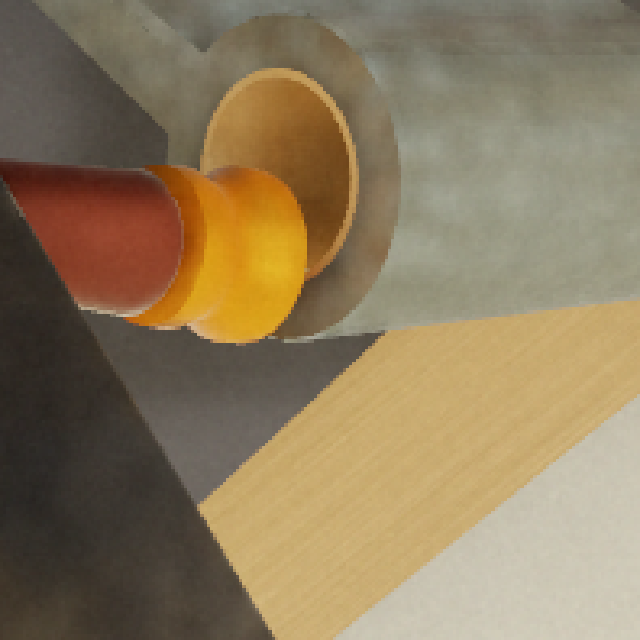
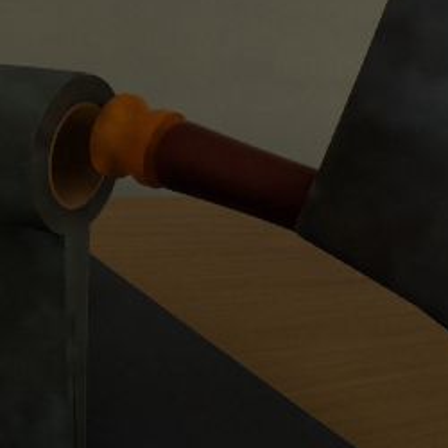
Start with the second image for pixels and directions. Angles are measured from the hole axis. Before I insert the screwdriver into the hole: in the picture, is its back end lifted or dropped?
Dropped

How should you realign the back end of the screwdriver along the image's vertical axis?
Tilt it up

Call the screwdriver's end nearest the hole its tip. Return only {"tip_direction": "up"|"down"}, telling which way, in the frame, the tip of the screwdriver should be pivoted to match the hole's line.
{"tip_direction": "down"}

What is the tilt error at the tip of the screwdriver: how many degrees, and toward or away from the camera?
4° away from the camera

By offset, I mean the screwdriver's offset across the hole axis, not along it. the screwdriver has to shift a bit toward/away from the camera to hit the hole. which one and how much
toward, 3.6 mm

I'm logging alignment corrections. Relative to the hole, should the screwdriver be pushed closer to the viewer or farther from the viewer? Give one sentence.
It should be pushed closer to the viewer.

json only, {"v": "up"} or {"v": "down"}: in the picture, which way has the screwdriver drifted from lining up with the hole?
{"v": "up"}
